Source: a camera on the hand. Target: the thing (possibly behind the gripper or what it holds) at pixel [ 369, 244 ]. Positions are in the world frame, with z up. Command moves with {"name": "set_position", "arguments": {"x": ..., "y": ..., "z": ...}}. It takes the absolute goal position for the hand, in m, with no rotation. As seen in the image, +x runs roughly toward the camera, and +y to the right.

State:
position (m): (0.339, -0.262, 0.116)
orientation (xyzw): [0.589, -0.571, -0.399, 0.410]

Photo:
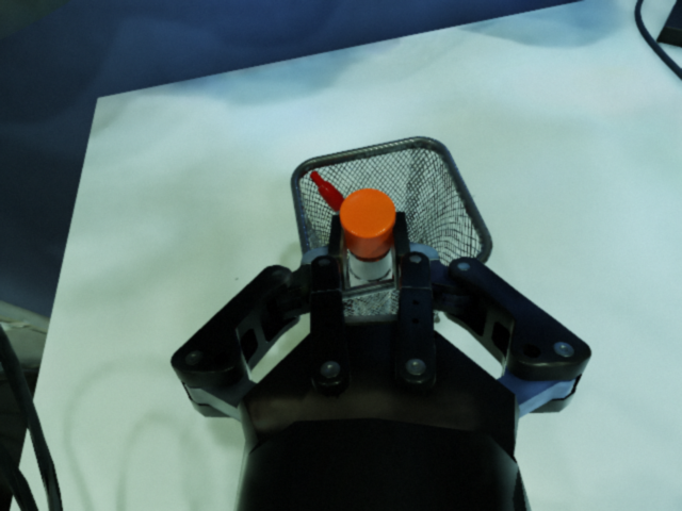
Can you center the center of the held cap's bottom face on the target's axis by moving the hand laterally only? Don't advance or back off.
{"name": "set_position", "arguments": {"x": 0.339, "y": -0.262, "z": 0.116}}
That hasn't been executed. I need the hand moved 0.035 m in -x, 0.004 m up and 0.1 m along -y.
{"name": "set_position", "arguments": {"x": 0.304, "y": -0.362, "z": 0.120}}
